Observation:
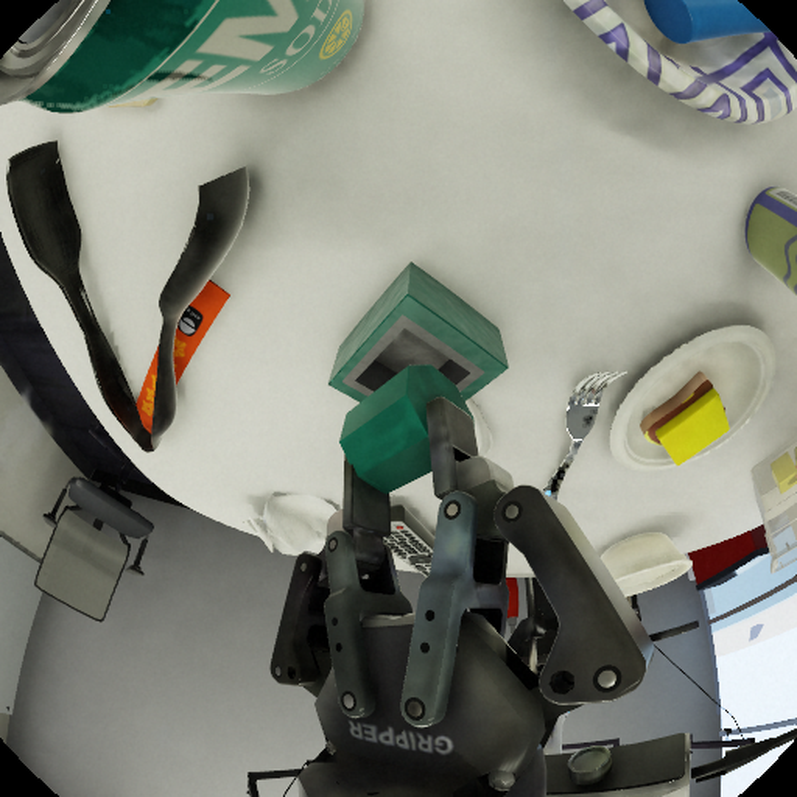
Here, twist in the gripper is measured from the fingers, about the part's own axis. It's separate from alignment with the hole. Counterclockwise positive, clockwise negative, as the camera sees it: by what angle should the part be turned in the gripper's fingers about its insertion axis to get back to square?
-5°
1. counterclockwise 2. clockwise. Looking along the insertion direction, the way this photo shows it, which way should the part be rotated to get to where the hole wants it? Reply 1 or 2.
1
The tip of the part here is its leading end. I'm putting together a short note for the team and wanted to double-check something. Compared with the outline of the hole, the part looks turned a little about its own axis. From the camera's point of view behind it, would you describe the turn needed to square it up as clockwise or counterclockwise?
Counterclockwise
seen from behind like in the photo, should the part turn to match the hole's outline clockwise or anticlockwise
anticlockwise
